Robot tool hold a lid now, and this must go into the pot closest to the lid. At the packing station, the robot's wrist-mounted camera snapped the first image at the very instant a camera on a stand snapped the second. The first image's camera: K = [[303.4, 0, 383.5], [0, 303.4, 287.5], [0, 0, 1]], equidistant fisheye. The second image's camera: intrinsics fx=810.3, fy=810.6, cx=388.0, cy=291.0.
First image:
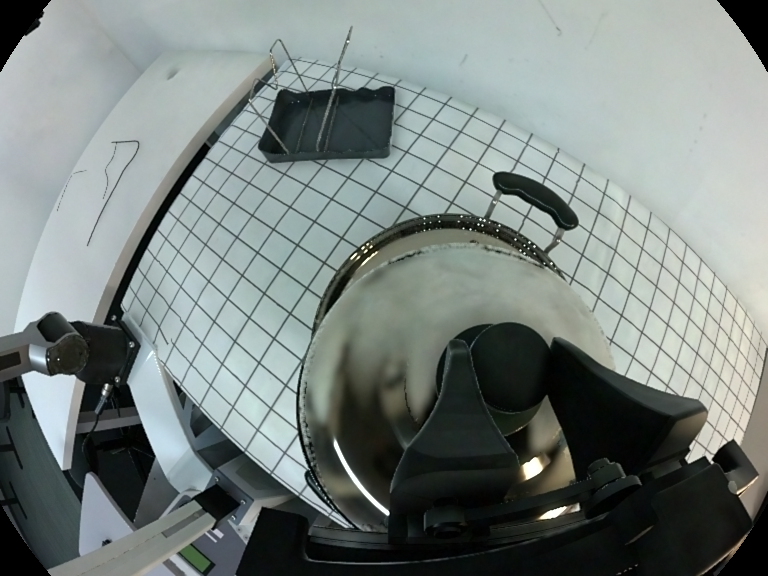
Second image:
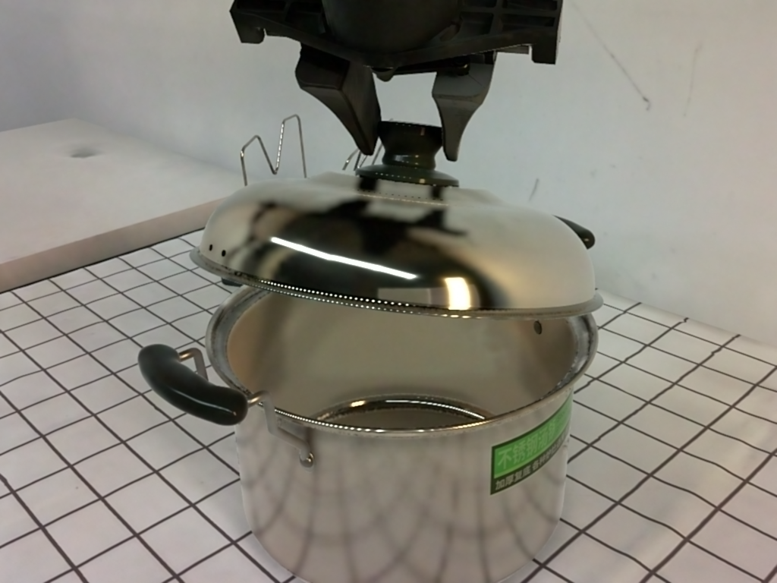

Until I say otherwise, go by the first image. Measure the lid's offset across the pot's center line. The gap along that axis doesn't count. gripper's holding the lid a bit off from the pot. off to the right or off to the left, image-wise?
to the right
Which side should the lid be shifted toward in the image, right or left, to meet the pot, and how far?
Left, 4.1 mm
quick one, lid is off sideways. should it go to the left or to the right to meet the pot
to the left
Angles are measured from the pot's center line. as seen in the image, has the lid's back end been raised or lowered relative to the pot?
it's been raised.
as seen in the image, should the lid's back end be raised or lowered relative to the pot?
it should be lowered.
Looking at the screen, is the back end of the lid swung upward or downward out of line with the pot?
upward
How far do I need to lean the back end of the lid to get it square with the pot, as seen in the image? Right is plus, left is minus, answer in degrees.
-4°
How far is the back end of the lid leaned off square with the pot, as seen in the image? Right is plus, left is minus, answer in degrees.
4°
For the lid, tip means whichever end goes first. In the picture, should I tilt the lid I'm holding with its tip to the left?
No
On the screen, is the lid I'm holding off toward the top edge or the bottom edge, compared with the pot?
bottom
